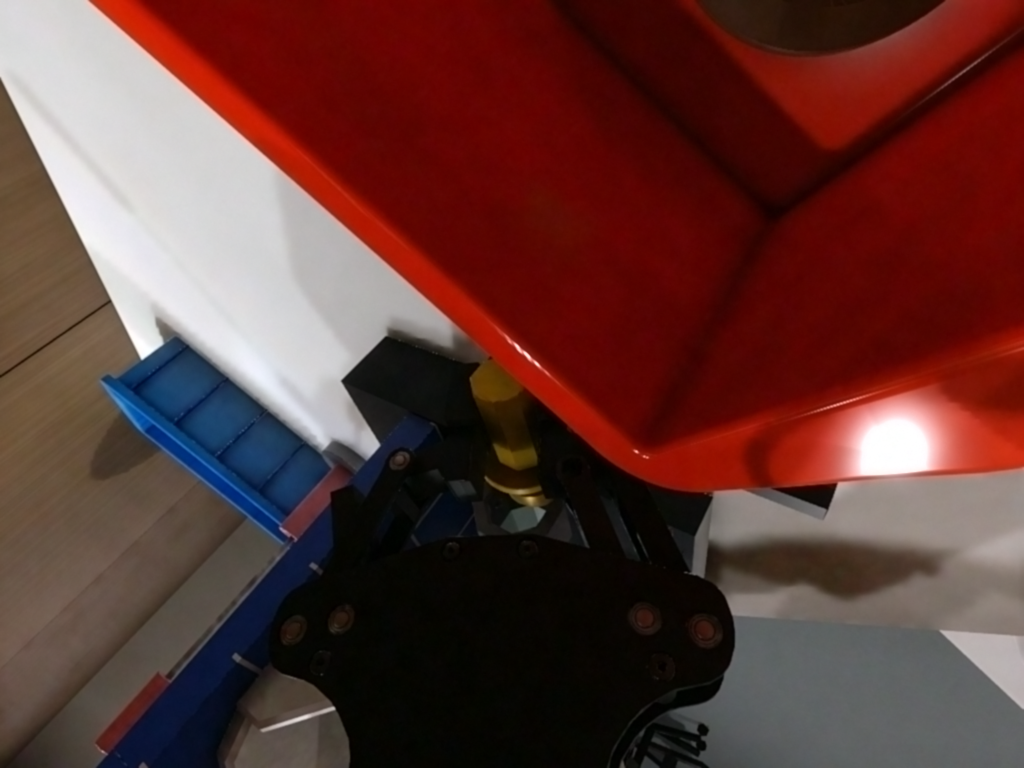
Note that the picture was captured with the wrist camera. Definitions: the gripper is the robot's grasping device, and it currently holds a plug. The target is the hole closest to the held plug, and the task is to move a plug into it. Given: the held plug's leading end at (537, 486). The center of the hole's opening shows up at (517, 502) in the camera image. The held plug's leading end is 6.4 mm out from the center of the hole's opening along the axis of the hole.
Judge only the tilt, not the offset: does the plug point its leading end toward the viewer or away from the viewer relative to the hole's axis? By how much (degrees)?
Away, 1°
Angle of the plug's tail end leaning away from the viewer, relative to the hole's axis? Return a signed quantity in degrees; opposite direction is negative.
-1
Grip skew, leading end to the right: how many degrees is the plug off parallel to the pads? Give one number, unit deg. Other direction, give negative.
0
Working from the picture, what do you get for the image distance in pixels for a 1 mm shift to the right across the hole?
3.1
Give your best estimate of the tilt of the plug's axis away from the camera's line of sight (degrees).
33°
